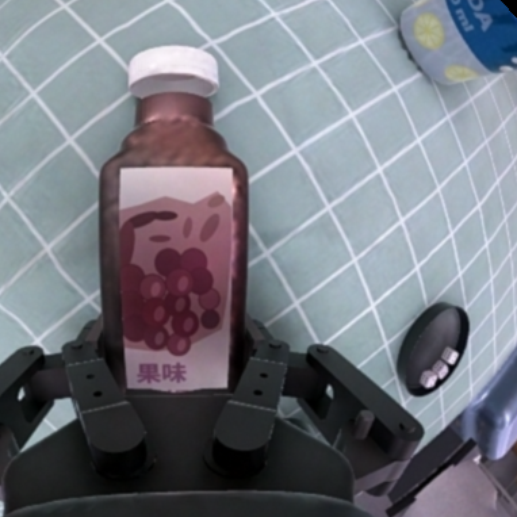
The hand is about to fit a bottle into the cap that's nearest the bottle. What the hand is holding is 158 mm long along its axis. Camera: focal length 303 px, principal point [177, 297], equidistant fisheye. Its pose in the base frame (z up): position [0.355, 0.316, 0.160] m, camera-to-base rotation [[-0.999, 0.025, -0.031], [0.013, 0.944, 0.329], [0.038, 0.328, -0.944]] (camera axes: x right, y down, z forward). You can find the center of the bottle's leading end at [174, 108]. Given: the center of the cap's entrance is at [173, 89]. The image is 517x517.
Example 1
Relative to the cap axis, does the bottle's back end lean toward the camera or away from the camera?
toward

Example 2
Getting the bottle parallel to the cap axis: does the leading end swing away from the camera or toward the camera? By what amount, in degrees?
toward, 9.0 degrees

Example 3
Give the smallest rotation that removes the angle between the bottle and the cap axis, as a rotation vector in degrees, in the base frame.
[-9, 0, 1]

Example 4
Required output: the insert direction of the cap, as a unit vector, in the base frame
[0.00, -1.00, 0.00]

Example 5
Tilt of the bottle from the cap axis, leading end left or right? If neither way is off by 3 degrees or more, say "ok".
ok

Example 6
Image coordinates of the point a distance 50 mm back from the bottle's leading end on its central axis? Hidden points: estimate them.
[174, 212]

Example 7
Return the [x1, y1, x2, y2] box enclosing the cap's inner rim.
[133, 74, 214, 100]

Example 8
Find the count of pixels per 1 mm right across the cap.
2.2

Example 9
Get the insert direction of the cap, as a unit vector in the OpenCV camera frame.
[-0.01, -0.94, -0.33]

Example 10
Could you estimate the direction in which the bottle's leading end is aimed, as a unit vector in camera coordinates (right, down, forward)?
[-0.01, -0.98, -0.18]

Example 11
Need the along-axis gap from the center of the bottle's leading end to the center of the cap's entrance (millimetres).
10 mm

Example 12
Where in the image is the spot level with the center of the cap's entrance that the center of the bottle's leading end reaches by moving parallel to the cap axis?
[173, 90]
